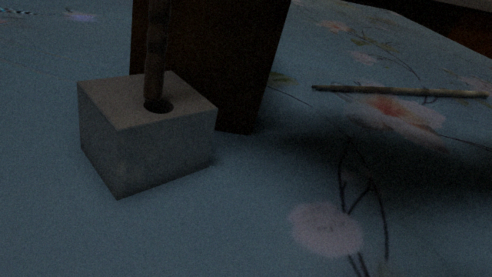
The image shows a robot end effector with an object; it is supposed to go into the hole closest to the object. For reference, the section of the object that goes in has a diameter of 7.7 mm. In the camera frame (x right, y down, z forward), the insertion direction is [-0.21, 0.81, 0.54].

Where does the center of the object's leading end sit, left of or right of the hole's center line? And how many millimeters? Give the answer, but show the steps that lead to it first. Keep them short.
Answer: Bottom at (152, 97), hole at (158, 106)
Gap along the axis ≈ 2.4 mm
Pushed straight in, it lands at (152, 102)
Its miss has a component of 6.9 px left
Scale that way ≈ 2.48 px/mm
Offset = 6.9 / 2.48 = 2.8 mm
Answer: Left, 2.8 mm
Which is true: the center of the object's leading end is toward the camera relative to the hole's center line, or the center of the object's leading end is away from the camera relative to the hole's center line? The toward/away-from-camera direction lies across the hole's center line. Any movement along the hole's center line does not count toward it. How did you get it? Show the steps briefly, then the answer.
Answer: Bottom at (152, 97), hole at (158, 106)
Gap along the axis ≈ 2.4 mm
Pushed straight in, it lands at (152, 102)
Its miss has a component of 2.8 px away from the camera
Scale that way ≈ 1.19 px/mm
Offset = 2.8 / 1.19 = 2.4 mm
Answer: Away
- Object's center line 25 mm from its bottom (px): (157, 39)
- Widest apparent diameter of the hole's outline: 30 px
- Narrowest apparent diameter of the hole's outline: 15 px
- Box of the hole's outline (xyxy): [143, 98, 173, 113]
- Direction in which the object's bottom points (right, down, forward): [-0.22, 0.81, 0.54]
